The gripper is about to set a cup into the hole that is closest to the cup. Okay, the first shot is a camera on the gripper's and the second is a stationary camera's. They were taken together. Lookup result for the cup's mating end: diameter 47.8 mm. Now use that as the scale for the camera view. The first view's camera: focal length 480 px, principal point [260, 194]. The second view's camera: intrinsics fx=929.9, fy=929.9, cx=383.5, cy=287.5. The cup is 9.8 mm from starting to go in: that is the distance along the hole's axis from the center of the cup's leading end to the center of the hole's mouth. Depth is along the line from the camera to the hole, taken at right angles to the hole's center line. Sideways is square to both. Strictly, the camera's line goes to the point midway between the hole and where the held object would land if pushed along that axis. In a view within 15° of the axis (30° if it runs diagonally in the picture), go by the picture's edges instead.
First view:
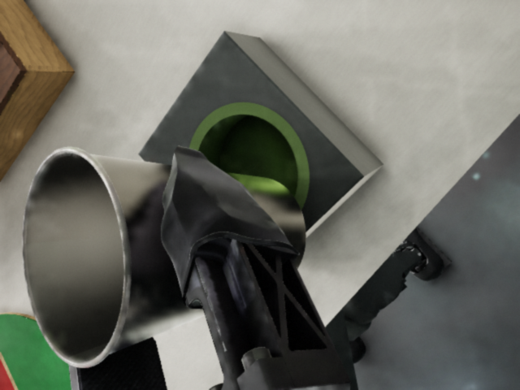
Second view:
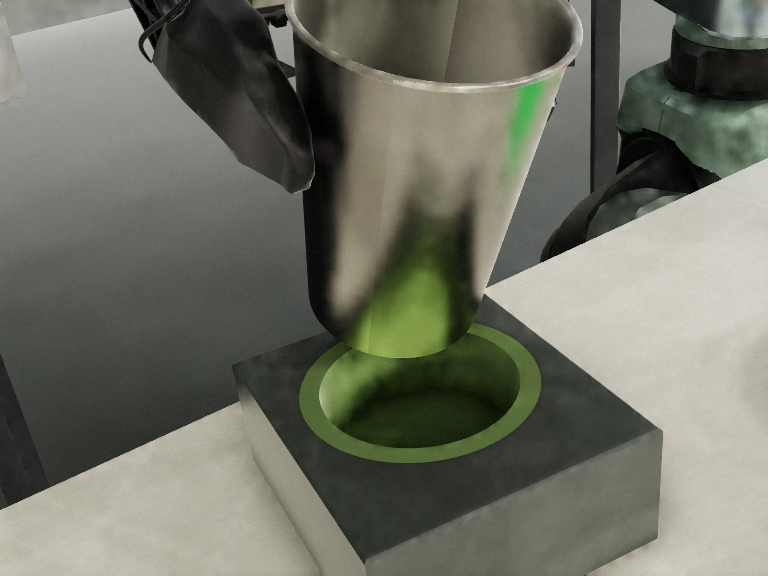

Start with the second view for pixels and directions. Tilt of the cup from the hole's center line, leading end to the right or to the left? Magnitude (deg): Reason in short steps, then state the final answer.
Leading end at [392, 298]
50 mm back along its center line: [415, 139]
If it were straight, that would be at [371, 117]
The difference has a component of 40.9 px to the right
At about 4.3 px/mm, that's 40.9 / 4.3 = 9.5 mm
Its back end leans asin(9.5 / 50) = 11° that way, so its leading end points to the left
=> left, 11°
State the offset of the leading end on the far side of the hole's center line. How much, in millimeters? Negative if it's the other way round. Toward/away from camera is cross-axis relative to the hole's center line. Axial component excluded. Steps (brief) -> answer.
The second view: leading end at [392, 298], hole at [418, 382]
The first view: leading end at [263, 232], hole at [244, 172]
Let g be the gap along the axis, d the offset away from the second view's camera, and s the offset to the right in the second view
s ≈ -4.2 mm
In the second view it looks 22.8 mm out along the axis: 0.81 g + 0.58 d + 0.01 s = 22.8
In the first view it looks 25.2 mm across the axis (down is positive): 1.0 d + 0.05 s = 25.2
Solving: g = 10.0 mm, d = 25.4 mm
=> 25.4
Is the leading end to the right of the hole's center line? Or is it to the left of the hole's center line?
left
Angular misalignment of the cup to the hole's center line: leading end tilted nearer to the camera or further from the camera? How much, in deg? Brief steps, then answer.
If it were straight, the cup would be seen about 60° from end-on
It's seen about 47° from end-on
Its back end leans 60 - 47 = 13° nearer to the camera, so its leading end points further from the camera
=> further, 13°
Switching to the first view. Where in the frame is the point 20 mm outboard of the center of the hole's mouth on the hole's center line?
[219, 181]
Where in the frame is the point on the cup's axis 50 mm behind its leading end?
[161, 244]
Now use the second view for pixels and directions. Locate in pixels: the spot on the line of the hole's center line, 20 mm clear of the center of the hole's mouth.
[411, 313]
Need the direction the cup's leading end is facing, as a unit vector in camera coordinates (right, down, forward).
[-0.10, 0.73, 0.68]
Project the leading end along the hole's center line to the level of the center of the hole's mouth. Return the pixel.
[396, 329]
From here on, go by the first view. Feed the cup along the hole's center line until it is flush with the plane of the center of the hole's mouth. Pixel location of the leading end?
[273, 226]
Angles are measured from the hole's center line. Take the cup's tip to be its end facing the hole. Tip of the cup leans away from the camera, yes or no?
No
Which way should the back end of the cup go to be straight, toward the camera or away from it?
Toward the camera, by 10°.
